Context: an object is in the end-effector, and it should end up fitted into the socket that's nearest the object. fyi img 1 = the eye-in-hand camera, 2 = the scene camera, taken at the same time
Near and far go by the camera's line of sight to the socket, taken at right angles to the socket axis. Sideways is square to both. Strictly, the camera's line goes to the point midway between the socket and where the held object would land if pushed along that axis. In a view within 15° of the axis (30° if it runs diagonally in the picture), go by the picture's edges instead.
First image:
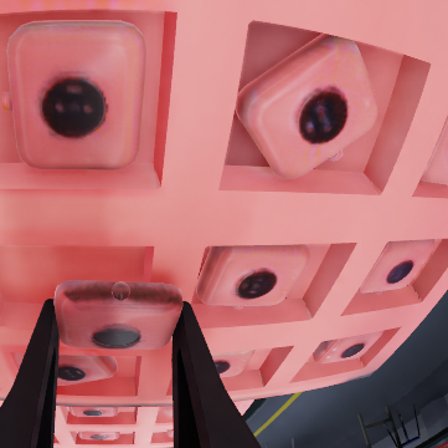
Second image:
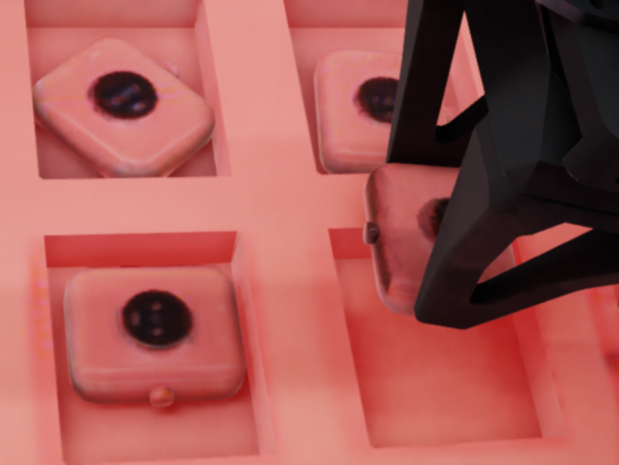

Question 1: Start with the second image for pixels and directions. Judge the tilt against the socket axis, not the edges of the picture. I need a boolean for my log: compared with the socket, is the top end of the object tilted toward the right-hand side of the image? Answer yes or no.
yes
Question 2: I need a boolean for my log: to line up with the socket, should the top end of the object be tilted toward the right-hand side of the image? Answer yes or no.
no
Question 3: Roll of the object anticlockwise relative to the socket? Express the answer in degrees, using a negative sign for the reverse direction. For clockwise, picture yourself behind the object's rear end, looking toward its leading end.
-3
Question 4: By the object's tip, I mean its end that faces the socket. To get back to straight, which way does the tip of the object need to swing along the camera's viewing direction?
Away from the camera
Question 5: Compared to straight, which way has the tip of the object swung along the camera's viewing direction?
Toward the camera
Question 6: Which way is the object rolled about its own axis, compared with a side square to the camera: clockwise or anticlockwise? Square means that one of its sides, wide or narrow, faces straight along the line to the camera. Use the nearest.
Anticlockwise
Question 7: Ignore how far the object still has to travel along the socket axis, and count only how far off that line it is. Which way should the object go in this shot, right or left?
It should go right.
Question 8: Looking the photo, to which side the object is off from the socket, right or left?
Left
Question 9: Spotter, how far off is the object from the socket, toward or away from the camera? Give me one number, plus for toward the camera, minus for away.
-16.2 mm
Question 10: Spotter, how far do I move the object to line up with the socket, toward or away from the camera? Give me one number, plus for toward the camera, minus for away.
+16.2 mm
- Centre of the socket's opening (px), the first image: (64, 292)
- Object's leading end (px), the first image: (116, 308)
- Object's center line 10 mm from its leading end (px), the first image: (116, 333)
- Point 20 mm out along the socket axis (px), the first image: (59, 340)
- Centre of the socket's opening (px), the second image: (444, 329)
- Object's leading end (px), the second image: (435, 249)
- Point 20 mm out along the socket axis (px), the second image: (465, 283)
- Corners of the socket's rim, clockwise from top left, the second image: (326, 227), (512, 223), (569, 438), (369, 449)
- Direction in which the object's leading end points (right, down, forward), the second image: [-0.25, 0.57, 0.78]
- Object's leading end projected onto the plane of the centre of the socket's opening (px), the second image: (429, 265)
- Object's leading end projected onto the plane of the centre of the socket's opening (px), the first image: (116, 293)
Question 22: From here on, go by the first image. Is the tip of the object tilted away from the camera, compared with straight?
No
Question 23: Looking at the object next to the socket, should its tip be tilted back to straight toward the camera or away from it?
Its tip should be tilted back away from the camera.
